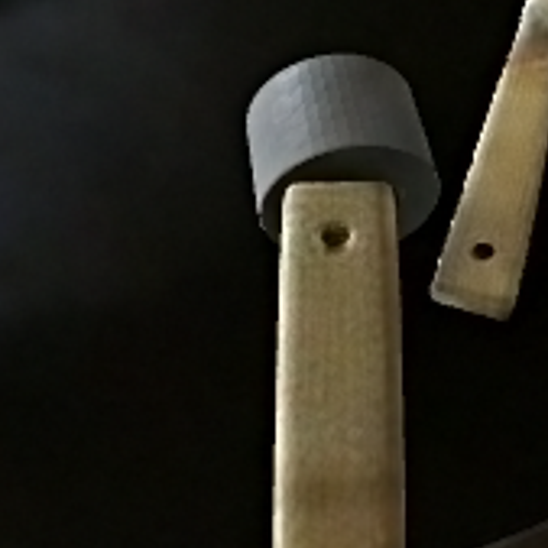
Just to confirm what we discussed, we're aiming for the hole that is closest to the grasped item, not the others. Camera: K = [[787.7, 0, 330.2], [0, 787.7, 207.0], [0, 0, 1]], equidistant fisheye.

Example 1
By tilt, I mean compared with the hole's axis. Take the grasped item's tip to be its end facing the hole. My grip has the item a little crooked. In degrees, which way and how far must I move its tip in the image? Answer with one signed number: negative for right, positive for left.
10°
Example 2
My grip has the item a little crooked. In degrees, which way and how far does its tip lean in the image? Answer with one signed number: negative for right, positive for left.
-10°
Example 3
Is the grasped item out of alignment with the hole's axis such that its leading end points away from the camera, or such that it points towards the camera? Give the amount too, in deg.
Away, 2°
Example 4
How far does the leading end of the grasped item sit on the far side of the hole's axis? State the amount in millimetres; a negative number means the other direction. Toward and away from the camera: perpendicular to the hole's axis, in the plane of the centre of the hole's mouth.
-17.0
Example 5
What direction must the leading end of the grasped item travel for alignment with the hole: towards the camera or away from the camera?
Away
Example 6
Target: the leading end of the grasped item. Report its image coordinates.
(338,188)
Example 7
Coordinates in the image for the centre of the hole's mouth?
(350,206)
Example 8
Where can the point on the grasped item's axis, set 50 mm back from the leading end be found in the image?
(337,384)
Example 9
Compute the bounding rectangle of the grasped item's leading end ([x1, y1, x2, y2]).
[286, 178, 391, 198]
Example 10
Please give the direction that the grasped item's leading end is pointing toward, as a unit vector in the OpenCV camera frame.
[0.01, -0.80, 0.61]
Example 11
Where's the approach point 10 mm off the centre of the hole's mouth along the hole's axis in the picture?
(357,238)
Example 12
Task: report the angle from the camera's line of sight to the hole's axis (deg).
54°
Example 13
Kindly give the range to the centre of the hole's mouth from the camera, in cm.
20.2 cm
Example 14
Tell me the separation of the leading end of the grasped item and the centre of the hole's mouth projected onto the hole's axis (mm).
6.6 mm
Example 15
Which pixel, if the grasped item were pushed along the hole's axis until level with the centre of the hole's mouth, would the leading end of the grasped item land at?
(334,167)
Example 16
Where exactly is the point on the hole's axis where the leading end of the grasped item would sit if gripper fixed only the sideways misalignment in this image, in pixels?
(355,227)
